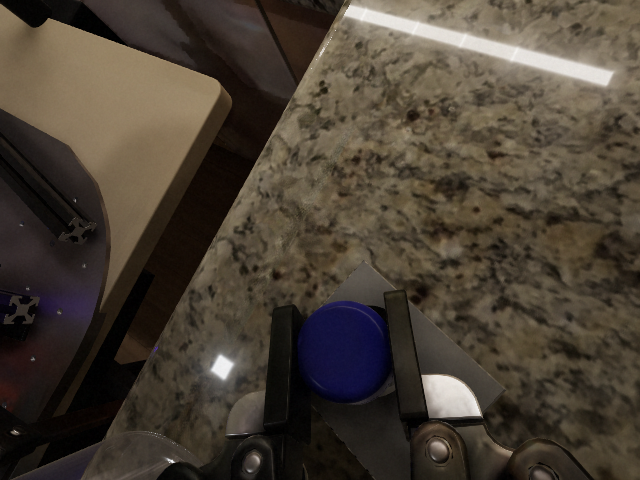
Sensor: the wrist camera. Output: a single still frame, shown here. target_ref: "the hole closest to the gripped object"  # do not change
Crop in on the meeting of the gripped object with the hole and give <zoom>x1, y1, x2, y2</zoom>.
<zoom>280, 250, 460, 430</zoom>
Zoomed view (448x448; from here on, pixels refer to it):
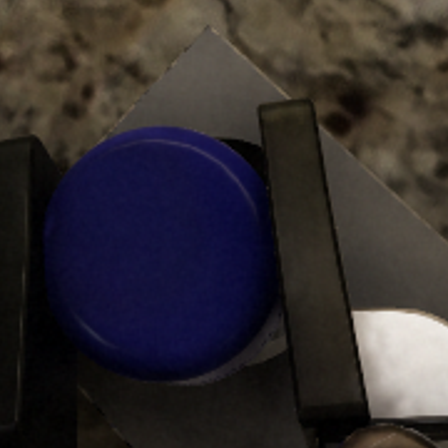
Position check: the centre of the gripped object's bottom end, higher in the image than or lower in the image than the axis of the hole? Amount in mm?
Lower, 2 mm
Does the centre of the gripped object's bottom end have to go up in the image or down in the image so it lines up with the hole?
Up
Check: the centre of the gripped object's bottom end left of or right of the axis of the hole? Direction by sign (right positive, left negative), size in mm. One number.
-4
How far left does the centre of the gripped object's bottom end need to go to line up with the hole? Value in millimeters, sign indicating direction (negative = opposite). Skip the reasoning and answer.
-4
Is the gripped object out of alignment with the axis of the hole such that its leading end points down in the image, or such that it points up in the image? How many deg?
Down, 14°
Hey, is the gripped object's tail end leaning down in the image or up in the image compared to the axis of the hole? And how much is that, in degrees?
Up, 14°
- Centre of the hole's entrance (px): [217, 249]
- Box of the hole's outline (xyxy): [110, 136, 332, 367]
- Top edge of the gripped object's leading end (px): [183, 162]
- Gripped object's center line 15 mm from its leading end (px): [163, 251]
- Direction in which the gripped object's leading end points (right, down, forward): [0.24, 0.44, 0.87]
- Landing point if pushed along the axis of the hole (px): [188, 262]
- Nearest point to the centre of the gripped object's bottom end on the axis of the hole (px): [211, 254]
